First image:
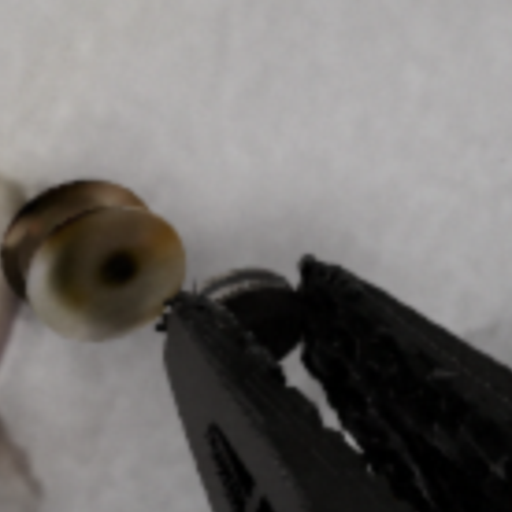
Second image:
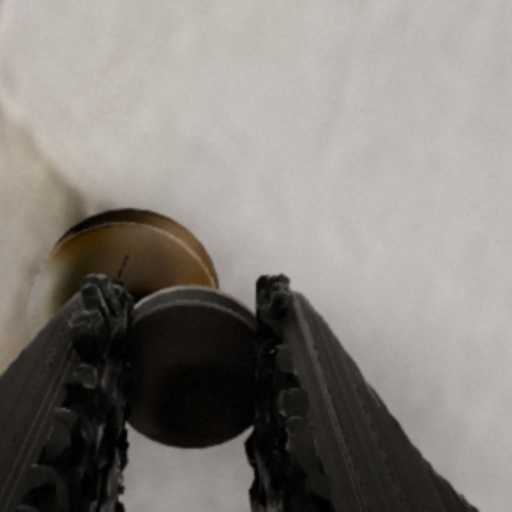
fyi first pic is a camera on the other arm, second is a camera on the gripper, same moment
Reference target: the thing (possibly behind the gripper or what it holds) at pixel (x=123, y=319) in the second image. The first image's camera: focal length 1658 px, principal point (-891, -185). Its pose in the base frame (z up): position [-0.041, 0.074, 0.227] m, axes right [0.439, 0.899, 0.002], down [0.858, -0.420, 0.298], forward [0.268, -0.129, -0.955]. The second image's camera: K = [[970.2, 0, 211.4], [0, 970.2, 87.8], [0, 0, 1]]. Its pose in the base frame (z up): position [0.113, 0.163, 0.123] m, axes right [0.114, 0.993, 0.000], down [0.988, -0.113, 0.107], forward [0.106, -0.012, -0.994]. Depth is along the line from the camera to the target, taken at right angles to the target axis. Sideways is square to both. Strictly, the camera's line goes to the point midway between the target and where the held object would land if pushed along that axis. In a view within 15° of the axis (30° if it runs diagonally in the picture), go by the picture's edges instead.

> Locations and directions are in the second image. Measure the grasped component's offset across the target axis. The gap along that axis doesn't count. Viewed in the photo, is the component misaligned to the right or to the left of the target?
Right

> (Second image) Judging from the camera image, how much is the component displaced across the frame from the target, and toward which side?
8.2 mm toward the right

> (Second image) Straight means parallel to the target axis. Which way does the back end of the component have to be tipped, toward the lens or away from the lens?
Toward the lens

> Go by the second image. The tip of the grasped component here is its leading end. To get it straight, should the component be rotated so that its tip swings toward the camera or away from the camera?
Away from the camera

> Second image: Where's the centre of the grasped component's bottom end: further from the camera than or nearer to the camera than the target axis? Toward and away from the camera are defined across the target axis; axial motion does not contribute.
nearer

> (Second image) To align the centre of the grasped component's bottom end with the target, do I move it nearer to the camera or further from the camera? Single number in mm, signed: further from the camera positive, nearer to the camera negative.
2.8
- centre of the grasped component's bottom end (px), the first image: (230, 311)
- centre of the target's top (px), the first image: (107, 276)
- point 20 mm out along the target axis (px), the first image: (190, 356)
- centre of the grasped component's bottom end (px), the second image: (191, 356)
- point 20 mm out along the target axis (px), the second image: (105, 387)
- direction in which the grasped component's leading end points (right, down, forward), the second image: [0.01, -0.28, 0.96]
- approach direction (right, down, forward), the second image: [0.00, -0.11, 0.99]
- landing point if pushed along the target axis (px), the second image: (194, 307)
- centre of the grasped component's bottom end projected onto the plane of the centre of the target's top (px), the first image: (163, 251)

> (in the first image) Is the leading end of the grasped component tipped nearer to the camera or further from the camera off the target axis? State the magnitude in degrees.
nearer, 9°

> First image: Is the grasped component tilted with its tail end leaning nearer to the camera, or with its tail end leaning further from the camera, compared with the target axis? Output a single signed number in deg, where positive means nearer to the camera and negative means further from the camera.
-9
